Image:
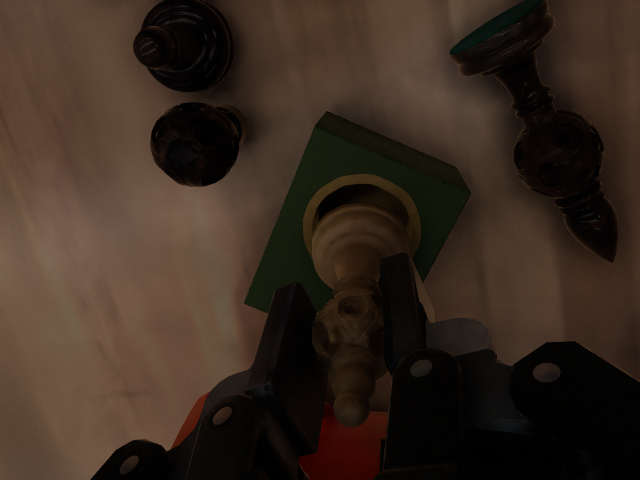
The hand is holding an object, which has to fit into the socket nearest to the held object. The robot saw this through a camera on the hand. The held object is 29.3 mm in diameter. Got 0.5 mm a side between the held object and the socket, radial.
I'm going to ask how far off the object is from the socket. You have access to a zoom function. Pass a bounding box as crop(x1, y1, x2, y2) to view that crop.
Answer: crop(250, 160, 570, 480)
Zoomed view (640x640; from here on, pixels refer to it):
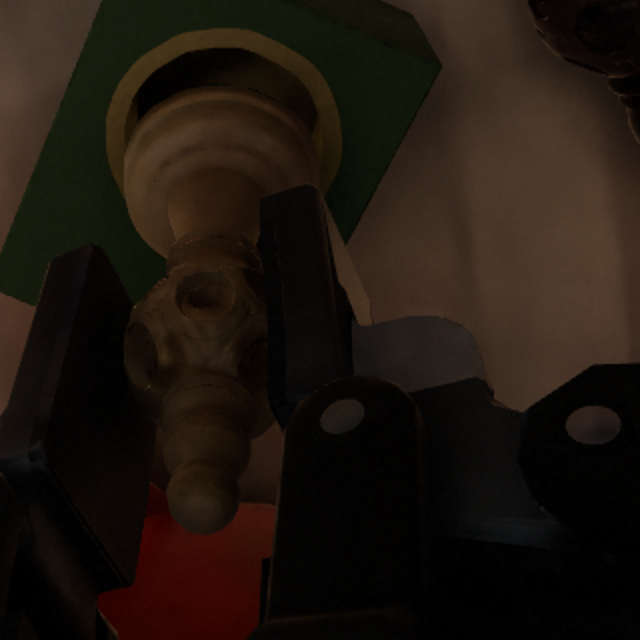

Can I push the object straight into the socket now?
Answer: No. Swing the object's rear end 9° closer to the camera, pivoting on its leading end. Shift the object 3 mm closer to the camera. Then guide it straight in.

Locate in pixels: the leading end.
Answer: (221, 167)

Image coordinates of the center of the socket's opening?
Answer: (222, 142)

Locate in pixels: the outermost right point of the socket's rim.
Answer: (322, 153)

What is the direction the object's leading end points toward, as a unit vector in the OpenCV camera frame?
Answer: [0.10, -0.49, 0.86]

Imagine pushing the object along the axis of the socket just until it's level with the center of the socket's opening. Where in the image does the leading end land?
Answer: (222, 160)

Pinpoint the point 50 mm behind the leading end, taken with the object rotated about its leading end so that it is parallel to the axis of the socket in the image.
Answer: (203, 328)
